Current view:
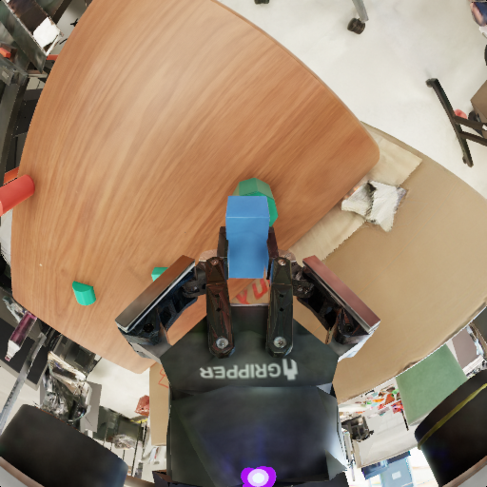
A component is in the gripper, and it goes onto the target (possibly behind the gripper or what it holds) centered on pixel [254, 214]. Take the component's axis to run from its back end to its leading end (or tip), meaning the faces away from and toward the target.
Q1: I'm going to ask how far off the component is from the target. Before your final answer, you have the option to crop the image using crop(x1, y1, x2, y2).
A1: crop(200, 180, 310, 290)
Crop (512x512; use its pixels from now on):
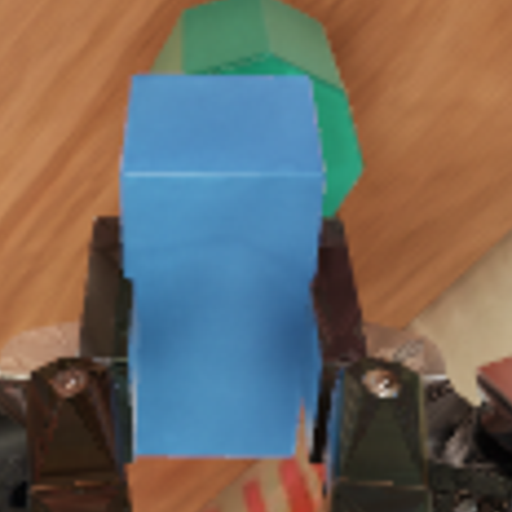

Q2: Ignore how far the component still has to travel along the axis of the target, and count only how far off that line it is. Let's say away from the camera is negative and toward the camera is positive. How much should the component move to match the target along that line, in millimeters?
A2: +8.3 mm

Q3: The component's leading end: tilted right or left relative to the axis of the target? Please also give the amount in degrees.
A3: Right, 1 degree

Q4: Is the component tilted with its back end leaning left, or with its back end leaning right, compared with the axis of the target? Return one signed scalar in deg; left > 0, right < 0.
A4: 1

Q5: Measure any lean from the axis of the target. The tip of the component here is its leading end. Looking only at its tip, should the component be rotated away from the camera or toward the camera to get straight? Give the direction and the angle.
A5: Away from the camera, 8°

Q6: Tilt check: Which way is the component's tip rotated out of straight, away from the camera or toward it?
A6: The tip is rotated 8° toward the camera.

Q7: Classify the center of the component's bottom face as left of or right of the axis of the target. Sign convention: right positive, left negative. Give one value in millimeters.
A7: -7.8

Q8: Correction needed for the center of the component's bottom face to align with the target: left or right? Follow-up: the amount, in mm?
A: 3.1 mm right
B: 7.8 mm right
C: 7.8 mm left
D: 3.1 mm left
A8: B
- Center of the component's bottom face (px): (216, 221)
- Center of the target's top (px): (255, 159)
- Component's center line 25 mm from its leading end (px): (218, 314)
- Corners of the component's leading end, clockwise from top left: (130, 71), (310, 74), (287, 346), (138, 344)
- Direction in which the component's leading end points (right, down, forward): [0.00, -0.65, 0.76]
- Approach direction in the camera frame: [-0.01, -0.53, 0.85]
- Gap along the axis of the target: 6.5 mm
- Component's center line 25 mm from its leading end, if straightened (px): (220, 296)
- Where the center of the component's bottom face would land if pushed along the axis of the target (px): (215, 204)
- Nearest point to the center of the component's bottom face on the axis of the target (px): (257, 175)
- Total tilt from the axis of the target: 8 degrees
